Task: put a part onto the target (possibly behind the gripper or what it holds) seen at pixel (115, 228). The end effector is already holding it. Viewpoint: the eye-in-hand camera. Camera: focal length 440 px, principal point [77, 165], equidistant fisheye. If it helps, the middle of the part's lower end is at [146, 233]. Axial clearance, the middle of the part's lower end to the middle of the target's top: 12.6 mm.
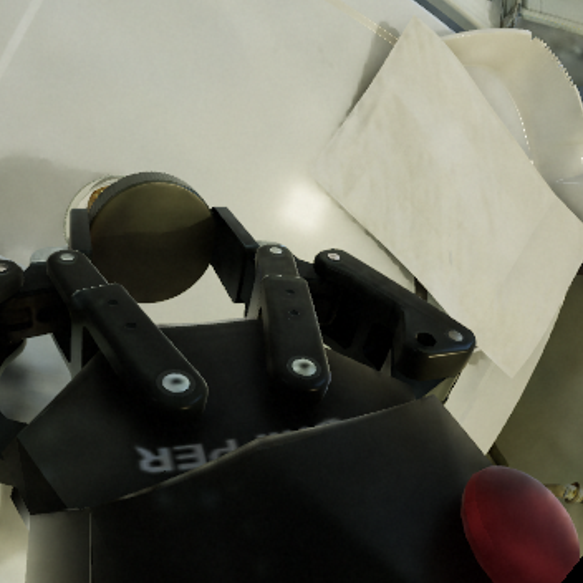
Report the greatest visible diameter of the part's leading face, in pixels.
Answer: 128 px
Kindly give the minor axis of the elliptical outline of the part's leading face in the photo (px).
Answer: 115 px
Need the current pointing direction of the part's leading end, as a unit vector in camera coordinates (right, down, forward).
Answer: [-0.04, -0.22, 0.97]
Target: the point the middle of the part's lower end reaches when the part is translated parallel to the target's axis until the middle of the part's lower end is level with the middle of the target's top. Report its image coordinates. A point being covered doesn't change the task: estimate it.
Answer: [145, 229]
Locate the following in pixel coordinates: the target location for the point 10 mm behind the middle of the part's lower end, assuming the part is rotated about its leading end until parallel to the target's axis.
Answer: [148, 236]
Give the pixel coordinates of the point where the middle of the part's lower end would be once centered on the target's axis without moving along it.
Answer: [115, 232]
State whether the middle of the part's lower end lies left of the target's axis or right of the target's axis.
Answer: right
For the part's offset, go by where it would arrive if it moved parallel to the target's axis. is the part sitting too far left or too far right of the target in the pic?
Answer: too far right
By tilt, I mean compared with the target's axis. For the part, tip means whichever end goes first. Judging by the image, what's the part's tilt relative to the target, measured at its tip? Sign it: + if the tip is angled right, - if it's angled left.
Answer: -8°
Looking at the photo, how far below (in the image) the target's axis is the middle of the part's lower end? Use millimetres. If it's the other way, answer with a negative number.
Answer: 0
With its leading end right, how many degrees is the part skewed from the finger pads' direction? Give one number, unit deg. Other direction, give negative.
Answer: -2
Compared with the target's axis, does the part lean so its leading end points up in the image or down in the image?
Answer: up
